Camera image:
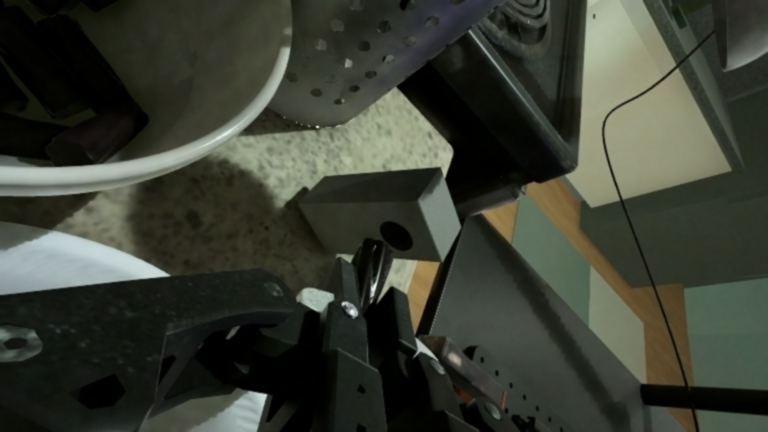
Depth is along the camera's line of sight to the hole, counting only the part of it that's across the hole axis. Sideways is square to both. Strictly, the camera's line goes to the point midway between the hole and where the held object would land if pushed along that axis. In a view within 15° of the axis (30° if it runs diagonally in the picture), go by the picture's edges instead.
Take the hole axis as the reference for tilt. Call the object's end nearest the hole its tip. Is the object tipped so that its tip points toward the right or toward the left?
Its tip points toward the left.
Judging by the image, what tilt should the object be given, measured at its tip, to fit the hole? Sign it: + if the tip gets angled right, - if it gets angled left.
10.8°
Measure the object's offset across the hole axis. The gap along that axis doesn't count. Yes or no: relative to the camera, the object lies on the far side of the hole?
No
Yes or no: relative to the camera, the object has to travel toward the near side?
No
